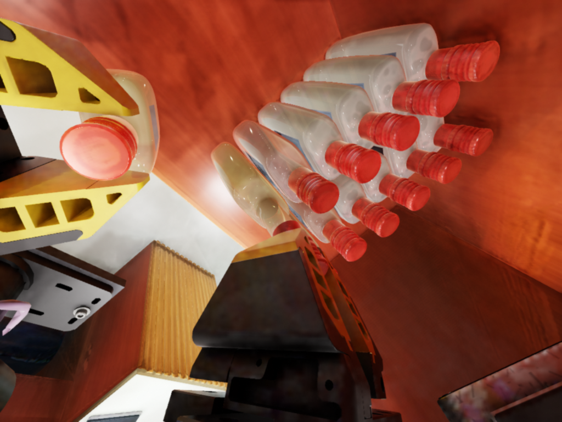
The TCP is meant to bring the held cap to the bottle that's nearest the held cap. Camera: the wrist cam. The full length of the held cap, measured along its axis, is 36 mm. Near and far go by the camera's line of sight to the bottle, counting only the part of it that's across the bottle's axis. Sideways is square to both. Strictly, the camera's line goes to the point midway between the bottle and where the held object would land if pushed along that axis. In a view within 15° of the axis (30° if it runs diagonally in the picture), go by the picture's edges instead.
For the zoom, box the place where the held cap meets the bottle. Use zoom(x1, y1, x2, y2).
zoom(260, 180, 360, 280)
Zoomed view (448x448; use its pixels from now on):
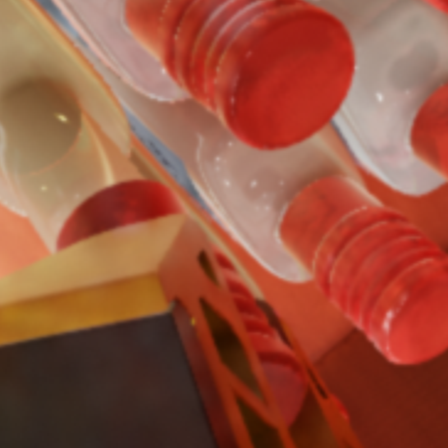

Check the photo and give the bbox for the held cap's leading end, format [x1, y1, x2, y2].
[54, 177, 182, 285]

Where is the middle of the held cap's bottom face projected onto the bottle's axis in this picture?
[112, 234]

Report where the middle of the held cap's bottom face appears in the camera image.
[119, 233]

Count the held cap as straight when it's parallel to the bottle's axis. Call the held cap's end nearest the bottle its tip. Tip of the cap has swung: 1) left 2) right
2

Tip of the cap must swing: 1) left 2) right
1

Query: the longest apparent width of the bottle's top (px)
121

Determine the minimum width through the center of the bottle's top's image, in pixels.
92

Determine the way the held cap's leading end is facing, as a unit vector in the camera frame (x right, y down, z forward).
[-0.35, -0.56, 0.75]

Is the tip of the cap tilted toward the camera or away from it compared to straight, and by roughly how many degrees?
Toward the camera, 4.7°

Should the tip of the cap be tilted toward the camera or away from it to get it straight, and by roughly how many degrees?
Away from the camera, 4.7°

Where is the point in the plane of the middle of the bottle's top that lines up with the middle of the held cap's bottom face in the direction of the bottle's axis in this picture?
[108, 219]

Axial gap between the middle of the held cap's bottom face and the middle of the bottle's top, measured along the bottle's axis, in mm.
4.0 mm

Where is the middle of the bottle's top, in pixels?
[101, 220]

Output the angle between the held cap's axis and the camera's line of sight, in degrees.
47.1
